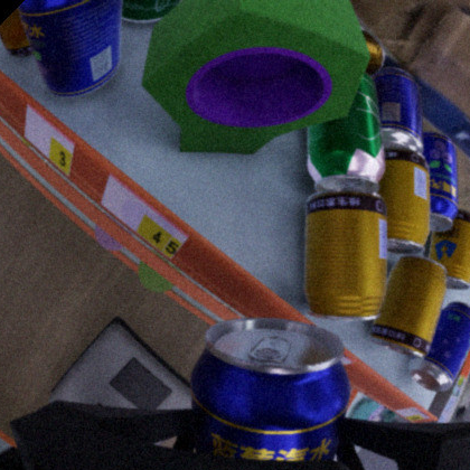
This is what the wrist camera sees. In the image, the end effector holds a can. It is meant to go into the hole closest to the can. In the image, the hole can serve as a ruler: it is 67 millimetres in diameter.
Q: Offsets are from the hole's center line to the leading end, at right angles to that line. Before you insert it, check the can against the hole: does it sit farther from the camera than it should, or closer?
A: Closer
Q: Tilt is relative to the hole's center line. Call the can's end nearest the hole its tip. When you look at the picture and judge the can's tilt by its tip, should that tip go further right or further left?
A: The tip should go further left.
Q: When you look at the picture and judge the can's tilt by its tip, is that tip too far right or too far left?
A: The tip is too far right.
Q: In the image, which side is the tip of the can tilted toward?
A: Right
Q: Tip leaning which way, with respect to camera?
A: Toward the camera.
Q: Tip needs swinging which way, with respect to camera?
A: Away from the camera.
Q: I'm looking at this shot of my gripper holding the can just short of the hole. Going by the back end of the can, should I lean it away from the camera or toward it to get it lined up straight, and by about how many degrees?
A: Toward the camera, 2°
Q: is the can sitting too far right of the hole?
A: no
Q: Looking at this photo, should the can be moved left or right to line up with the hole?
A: It should be moved right.
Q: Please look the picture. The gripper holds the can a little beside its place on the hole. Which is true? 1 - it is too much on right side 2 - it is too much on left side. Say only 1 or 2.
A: 2
